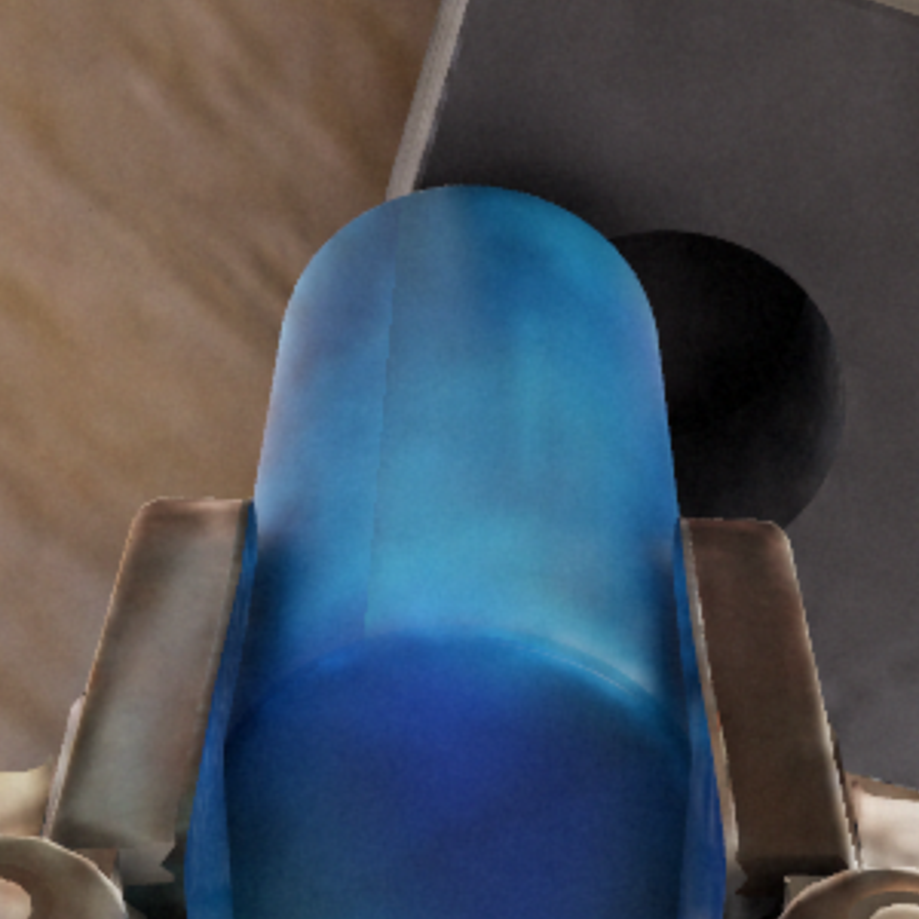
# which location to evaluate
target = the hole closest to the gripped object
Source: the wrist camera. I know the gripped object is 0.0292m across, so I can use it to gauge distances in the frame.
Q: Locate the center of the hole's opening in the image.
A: [660, 409]
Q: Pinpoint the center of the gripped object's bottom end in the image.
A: [470, 357]
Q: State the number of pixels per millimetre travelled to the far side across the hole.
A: 11.5
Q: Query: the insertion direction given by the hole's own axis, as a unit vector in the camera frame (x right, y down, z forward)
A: [-0.03, -0.47, 0.88]
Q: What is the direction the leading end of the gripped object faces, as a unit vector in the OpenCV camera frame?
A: [-0.03, -0.56, 0.83]
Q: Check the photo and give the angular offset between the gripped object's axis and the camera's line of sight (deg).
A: 27.4°
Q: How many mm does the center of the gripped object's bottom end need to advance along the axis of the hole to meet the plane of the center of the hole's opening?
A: 3.5 mm
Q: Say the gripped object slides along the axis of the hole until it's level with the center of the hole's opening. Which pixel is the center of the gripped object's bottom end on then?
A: [470, 341]
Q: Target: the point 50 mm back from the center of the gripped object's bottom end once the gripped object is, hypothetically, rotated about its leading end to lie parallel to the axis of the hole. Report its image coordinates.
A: [461, 669]
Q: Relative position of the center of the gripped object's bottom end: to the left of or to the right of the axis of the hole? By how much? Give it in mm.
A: left, 14.7 mm
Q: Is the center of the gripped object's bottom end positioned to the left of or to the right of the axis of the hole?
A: left
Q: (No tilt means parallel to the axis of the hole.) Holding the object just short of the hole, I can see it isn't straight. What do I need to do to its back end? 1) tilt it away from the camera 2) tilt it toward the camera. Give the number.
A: 2
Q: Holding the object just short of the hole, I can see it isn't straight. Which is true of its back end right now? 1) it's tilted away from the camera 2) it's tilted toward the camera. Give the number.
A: 1
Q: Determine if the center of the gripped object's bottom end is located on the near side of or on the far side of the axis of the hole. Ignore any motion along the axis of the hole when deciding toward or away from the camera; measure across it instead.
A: near side
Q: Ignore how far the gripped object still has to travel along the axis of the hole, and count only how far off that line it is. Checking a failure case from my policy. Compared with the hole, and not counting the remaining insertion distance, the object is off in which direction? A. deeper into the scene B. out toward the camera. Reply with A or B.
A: B
